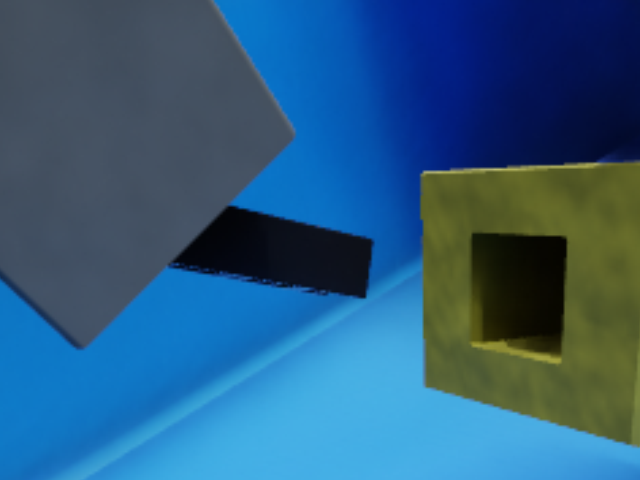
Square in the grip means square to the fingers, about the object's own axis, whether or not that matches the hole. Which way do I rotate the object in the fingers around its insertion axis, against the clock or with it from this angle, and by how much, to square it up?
With the clock, 10°
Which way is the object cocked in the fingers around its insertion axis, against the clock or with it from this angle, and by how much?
Against the clock, 10°
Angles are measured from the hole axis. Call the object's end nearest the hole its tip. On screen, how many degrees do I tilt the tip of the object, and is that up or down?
13°, up
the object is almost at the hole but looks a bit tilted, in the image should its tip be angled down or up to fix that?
its tip should be angled up.
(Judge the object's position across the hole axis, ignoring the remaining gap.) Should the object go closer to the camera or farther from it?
Closer
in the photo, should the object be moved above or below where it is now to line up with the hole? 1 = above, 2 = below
2
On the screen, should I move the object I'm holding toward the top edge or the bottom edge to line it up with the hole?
bottom
